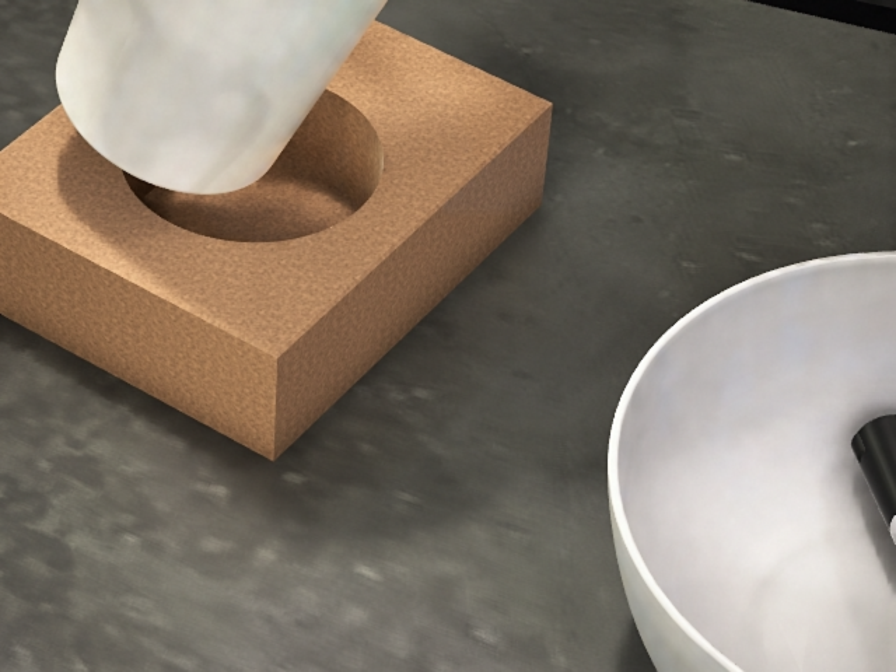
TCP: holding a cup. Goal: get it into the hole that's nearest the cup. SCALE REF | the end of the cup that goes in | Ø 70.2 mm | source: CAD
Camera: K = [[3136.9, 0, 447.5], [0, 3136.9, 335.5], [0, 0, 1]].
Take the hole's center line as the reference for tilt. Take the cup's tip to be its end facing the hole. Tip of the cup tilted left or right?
Left
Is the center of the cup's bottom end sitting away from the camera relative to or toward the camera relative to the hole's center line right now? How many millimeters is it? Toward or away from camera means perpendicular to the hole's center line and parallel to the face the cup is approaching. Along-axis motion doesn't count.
0.6 mm toward
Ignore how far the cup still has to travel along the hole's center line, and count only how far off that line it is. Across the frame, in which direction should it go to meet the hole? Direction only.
right
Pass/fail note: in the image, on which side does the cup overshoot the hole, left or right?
Left
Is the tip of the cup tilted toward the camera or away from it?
away
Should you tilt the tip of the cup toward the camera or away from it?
toward
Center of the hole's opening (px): (252, 155)
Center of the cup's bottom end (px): (165, 110)
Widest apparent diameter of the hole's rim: 262 px
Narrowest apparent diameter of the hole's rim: 169 px
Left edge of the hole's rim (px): (119, 152)
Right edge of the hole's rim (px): (383, 157)
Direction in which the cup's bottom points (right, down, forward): [-0.42, 0.64, 0.64]
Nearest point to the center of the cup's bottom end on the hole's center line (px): (253, 111)
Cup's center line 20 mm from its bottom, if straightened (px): (165, 53)
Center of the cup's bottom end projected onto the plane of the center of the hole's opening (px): (165, 154)
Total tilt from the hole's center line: 21.2°
